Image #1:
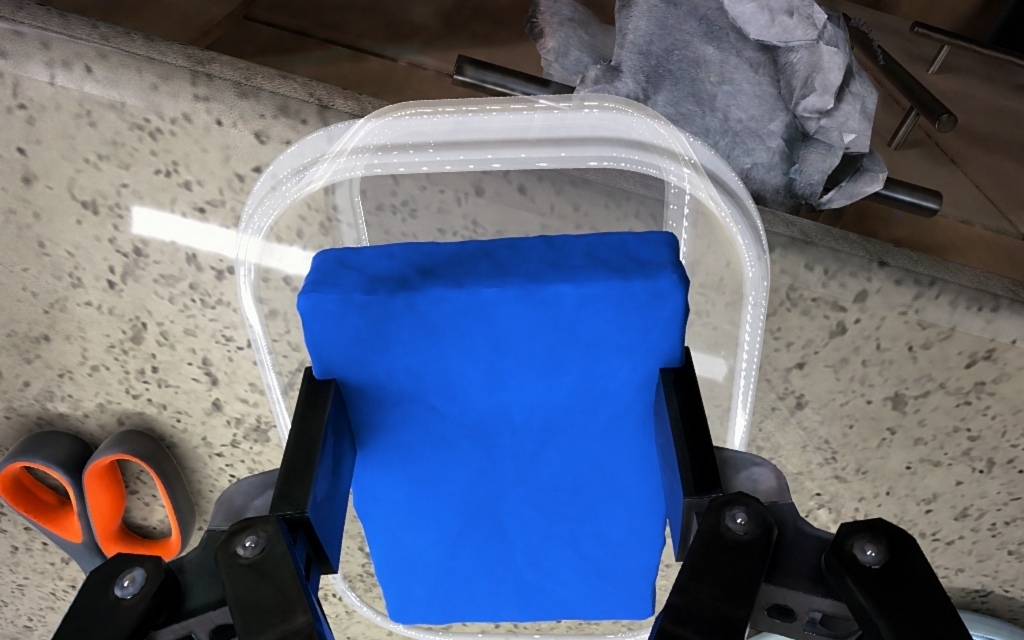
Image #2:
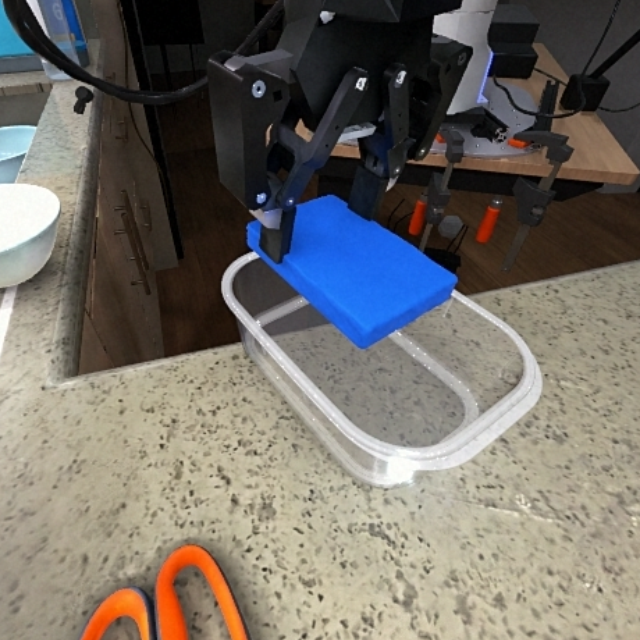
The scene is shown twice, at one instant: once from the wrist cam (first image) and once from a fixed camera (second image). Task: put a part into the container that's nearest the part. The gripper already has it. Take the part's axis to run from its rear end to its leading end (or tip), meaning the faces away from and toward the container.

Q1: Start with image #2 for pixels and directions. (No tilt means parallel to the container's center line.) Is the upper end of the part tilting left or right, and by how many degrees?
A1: Right, 2 degrees
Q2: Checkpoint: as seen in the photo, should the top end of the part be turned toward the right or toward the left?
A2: left
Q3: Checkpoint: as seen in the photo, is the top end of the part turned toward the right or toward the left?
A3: right
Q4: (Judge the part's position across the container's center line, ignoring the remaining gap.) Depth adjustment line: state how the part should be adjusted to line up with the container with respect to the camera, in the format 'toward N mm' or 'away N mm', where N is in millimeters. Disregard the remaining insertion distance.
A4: toward 18.4 mm
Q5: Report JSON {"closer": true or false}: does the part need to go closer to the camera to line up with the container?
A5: {"closer": true}
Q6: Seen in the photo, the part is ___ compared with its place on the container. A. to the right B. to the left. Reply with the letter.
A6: B
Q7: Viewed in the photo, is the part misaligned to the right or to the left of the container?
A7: Left
